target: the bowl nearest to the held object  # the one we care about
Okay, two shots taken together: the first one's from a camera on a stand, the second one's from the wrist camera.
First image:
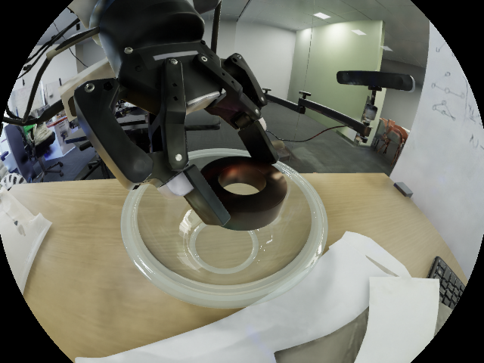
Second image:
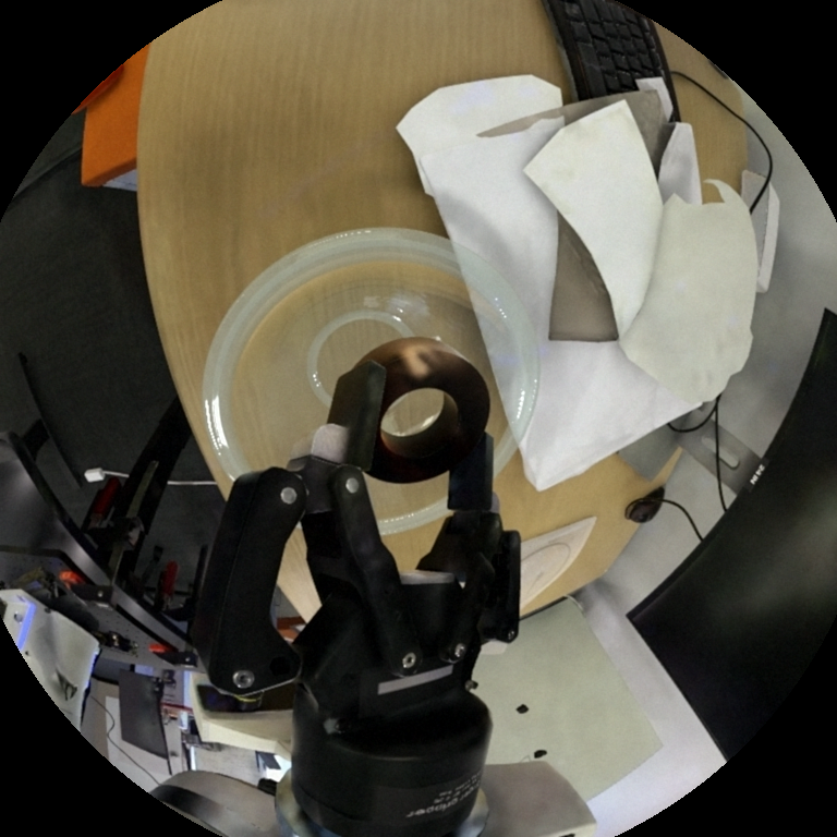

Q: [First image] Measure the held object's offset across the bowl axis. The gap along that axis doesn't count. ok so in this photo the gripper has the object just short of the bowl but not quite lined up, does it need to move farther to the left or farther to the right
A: farther to the left

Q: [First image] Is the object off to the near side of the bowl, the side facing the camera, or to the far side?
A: near
